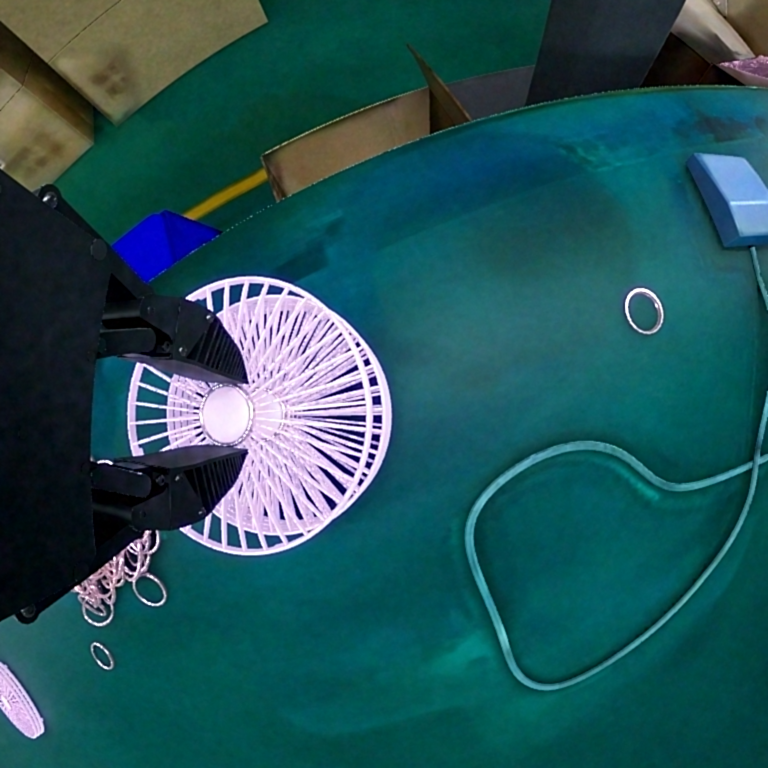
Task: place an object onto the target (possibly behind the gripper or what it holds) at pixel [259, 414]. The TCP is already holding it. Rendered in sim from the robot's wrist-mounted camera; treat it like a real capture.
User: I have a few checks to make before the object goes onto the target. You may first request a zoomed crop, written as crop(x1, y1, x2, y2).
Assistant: crop(80, 210, 450, 580)
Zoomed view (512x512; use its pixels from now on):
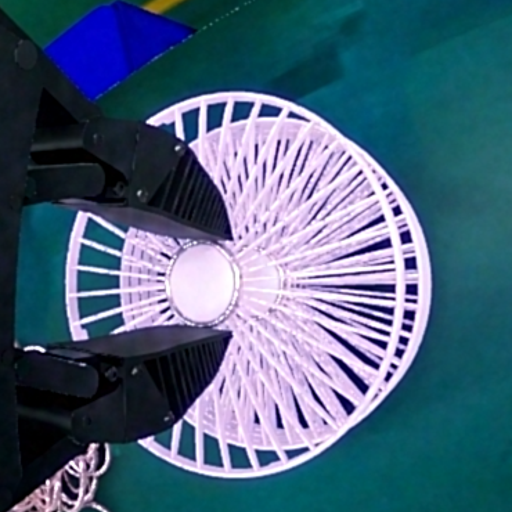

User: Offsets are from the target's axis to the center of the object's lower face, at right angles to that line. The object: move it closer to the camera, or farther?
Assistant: Closer

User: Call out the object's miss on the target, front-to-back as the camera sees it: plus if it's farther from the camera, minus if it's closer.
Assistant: +3 mm

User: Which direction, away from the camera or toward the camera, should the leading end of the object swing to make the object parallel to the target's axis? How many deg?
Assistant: away, 0.4°

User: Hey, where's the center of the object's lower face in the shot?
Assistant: (216, 284)

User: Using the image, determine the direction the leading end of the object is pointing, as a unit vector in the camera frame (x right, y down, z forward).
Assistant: [0.12, 0.09, 0.99]

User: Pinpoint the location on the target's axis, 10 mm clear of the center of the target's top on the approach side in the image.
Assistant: (238, 283)

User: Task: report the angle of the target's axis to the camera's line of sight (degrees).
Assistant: 24.7°

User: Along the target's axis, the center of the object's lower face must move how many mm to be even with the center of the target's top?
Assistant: 23 mm

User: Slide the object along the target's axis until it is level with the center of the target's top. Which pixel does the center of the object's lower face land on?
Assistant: (242, 284)

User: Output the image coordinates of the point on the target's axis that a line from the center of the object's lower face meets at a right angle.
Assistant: (223, 282)
